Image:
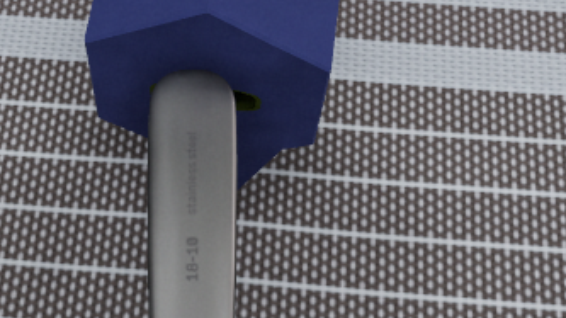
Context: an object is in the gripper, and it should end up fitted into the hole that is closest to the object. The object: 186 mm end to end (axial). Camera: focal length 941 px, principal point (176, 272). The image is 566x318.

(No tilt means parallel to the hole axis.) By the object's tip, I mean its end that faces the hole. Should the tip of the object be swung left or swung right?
It should be swung right.

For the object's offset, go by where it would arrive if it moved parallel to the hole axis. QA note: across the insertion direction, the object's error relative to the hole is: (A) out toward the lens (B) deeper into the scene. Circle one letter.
A

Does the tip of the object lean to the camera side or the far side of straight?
It leans to the far side, by 4°.

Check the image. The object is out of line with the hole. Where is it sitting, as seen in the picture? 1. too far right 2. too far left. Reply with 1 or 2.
2

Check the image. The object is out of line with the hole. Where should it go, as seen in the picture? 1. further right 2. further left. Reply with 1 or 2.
1

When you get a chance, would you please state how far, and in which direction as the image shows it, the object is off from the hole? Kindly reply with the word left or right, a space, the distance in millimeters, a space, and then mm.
left 2.7 mm
